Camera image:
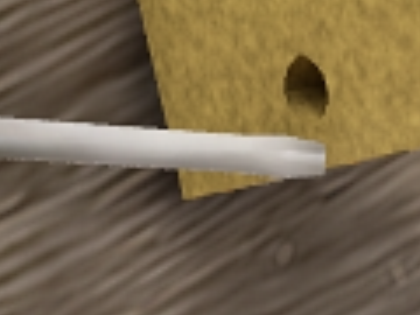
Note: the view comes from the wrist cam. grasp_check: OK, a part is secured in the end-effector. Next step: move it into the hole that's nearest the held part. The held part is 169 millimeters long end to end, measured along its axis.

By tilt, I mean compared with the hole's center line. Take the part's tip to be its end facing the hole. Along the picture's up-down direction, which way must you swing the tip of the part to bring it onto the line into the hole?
Upward
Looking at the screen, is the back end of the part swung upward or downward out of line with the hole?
upward
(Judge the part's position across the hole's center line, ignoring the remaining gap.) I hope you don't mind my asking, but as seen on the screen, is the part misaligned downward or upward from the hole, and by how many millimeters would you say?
Downward, 9.8 mm
